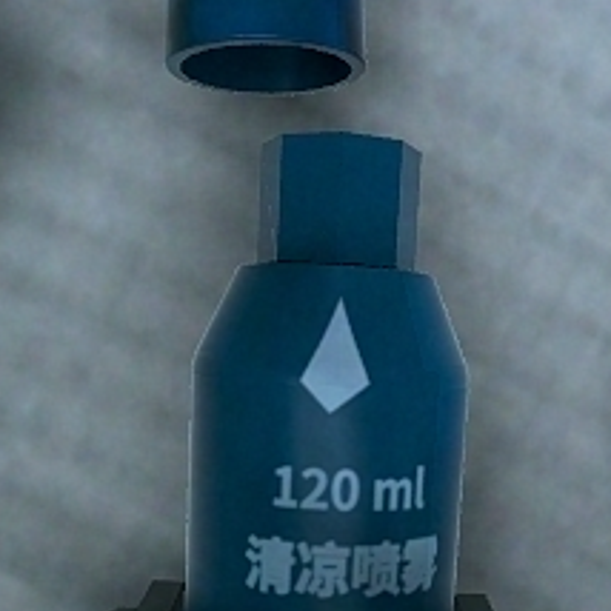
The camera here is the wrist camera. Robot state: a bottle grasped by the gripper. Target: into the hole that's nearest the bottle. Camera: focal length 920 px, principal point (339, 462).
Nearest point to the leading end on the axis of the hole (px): (267, 148)
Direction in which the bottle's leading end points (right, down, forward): [0.05, -0.99, -0.14]
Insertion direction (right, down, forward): [0.00, -0.99, -0.14]
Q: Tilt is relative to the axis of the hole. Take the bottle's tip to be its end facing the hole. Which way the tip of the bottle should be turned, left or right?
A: It should be turned to the left.
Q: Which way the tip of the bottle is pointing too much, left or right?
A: It points too much to the right.
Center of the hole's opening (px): (266, 70)
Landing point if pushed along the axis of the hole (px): (341, 70)
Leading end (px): (341, 148)
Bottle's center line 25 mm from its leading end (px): (333, 319)
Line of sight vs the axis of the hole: 75°
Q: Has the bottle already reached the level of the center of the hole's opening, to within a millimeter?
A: No
